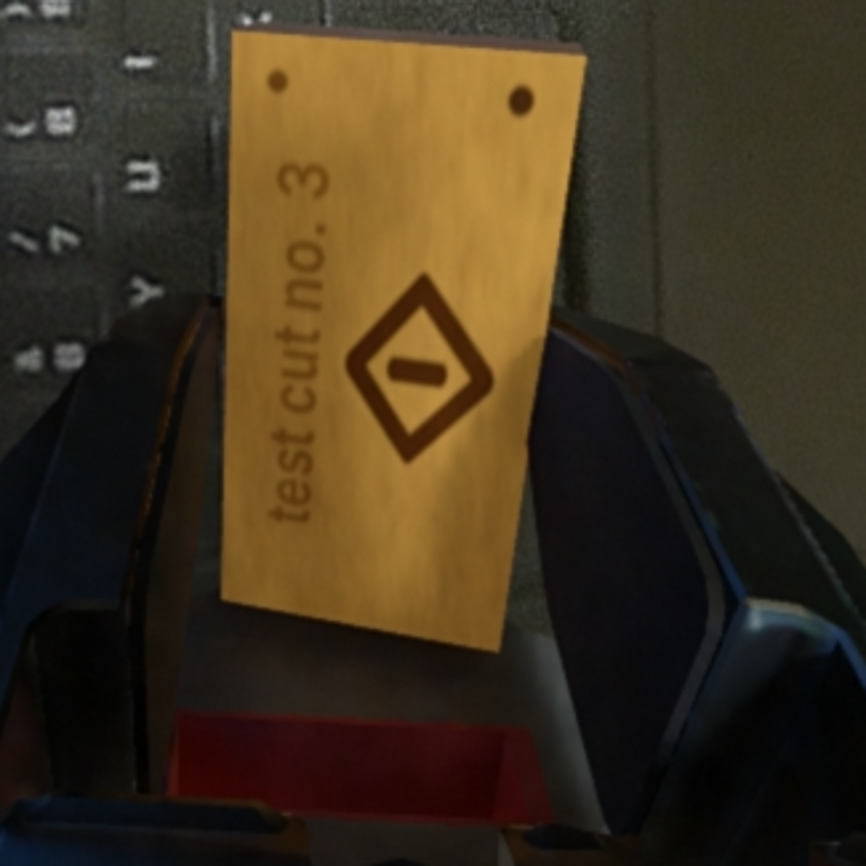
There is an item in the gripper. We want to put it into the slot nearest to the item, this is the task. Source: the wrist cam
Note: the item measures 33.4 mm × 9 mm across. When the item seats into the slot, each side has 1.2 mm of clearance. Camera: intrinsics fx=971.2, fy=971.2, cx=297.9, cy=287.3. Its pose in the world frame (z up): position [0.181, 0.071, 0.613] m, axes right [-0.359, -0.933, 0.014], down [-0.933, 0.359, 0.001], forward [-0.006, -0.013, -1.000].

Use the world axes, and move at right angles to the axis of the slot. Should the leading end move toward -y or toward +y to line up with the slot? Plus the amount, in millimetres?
+y, 5.6 mm
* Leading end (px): (362, 602)
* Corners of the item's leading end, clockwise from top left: (240, 557), (500, 602), (498, 652), (221, 602)
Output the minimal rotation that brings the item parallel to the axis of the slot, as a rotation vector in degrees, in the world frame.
[1, 1, -1]
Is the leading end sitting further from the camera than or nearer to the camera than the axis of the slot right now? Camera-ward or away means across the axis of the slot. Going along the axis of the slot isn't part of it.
Further
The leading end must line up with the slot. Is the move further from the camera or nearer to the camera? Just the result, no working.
Nearer
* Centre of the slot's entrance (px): (345, 765)
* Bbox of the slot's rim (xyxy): [164, 714, 528, 821]
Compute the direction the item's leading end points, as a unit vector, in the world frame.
[-0.85, 0.37, -0.37]
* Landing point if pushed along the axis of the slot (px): (360, 624)
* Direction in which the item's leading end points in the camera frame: [-0.04, 0.93, 0.37]
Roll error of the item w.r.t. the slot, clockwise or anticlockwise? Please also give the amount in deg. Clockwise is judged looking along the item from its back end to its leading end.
Clockwise, 11.2°
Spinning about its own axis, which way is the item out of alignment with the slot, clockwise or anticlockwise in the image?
It's out clockwise.
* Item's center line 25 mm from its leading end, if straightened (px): (379, 422)
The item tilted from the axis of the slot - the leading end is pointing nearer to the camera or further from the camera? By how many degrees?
Further, 1.2°
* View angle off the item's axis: 50.6°
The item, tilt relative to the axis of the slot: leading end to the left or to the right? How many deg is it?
Right, 0.5°
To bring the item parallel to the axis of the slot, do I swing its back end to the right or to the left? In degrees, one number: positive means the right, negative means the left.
+0.5
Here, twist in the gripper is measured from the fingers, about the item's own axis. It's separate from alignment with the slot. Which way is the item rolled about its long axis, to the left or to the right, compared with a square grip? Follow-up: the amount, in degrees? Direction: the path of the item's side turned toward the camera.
Left, 10.7°
